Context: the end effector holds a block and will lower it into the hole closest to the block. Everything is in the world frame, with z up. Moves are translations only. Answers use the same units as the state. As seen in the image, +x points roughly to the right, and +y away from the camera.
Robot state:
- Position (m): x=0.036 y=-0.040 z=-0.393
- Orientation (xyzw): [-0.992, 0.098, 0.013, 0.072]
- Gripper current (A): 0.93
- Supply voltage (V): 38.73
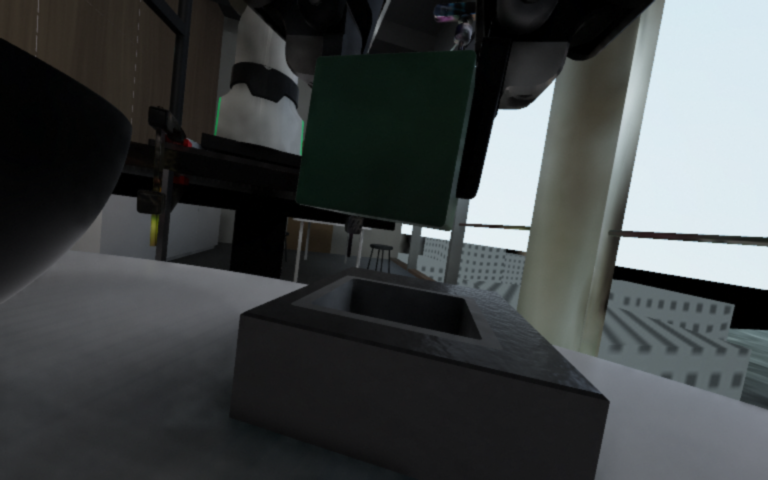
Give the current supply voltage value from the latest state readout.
38.73 V
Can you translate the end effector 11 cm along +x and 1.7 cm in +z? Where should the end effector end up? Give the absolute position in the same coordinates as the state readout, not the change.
x=0.146 y=-0.040 z=-0.376
